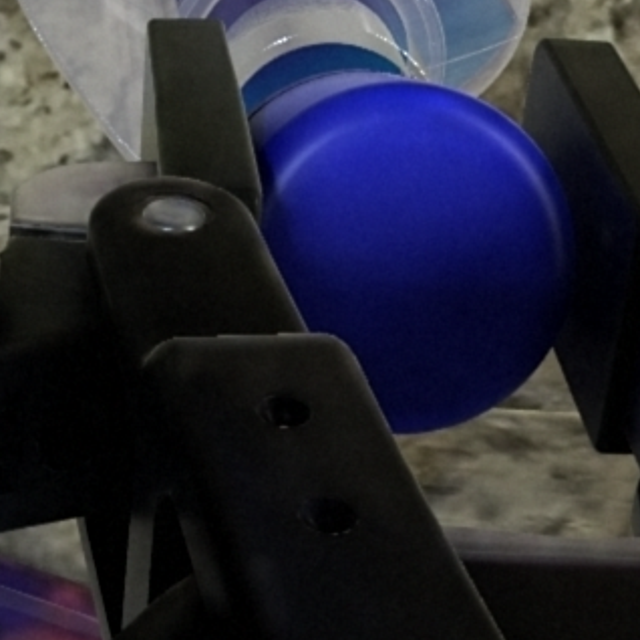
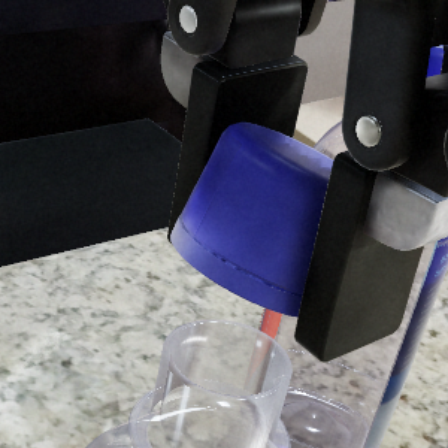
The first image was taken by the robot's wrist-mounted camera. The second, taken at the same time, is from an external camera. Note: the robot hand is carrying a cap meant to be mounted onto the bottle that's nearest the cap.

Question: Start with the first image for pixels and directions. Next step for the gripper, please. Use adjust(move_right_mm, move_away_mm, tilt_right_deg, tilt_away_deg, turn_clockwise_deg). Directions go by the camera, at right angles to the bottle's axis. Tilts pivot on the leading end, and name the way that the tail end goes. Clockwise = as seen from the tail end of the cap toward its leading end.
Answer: adjust(0.1, -0.5, -8, 19, 0)
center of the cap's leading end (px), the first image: x=355, y=229
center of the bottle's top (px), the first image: x=325, y=138
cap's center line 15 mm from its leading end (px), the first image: x=386, y=250
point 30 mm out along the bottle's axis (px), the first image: x=371, y=277
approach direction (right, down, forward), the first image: [0.00, -0.39, 0.92]
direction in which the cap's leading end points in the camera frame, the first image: [-0.01, -0.03, 1.00]
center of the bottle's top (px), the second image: x=227, y=358
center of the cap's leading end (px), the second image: x=246, y=273
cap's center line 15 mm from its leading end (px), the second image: x=285, y=200
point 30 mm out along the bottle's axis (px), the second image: x=260, y=224
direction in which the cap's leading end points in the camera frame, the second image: [-0.45, 0.83, 0.34]
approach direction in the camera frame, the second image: [-0.19, 0.78, 0.59]
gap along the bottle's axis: 20 mm
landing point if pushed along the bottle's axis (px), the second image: x=226, y=359
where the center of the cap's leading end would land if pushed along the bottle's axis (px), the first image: x=326, y=142
